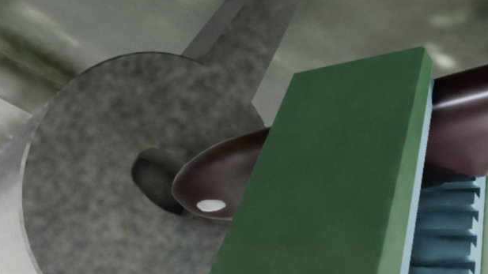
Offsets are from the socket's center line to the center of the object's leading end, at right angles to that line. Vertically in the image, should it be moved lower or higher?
Higher
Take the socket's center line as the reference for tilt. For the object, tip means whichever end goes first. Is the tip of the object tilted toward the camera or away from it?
toward
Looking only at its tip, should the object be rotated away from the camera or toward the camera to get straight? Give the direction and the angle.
Away from the camera, 19.0°
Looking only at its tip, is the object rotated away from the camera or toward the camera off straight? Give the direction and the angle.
Toward the camera, 19.0°
